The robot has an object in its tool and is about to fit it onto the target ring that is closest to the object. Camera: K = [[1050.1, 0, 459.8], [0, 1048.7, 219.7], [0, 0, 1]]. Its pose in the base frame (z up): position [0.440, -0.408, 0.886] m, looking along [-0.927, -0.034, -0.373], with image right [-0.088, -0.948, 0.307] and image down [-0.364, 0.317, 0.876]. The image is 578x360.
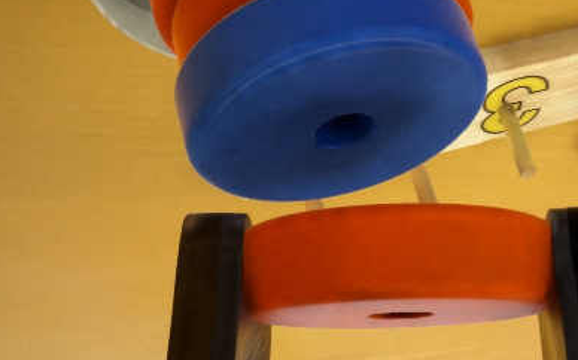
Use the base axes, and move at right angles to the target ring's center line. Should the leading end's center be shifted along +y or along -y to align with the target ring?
+y
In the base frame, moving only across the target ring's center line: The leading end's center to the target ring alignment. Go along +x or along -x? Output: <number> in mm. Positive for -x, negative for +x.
-2.0
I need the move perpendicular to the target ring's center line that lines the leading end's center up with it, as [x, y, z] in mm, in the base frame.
[2.0, 2.3, 0.0]
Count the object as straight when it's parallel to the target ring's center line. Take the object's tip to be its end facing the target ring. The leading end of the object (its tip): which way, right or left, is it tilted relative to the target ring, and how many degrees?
Right, 16°
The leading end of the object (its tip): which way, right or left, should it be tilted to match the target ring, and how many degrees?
Left, 16°
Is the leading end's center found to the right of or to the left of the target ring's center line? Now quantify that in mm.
right, 2.3 mm
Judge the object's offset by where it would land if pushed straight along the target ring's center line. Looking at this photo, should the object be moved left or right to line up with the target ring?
It should be moved left.
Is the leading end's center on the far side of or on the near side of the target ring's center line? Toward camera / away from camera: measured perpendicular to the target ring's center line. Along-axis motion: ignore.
far side
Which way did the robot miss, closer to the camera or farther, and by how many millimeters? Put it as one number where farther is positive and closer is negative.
+1.9 mm
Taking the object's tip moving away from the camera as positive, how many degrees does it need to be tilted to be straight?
12°
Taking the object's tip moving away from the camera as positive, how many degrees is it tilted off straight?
-12°
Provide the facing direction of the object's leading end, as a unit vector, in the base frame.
[0.19, -0.28, -0.94]
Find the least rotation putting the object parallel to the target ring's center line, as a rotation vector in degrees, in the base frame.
[16, 11, 0]
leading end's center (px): [398, 232]
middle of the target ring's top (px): [345, 132]
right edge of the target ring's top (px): [491, 86]
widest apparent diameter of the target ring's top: 310 px
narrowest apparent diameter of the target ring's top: 148 px
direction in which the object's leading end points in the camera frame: [-0.04, -0.98, 0.18]
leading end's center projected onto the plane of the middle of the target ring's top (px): [366, 133]
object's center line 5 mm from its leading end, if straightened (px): [410, 269]
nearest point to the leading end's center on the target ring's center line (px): [377, 232]
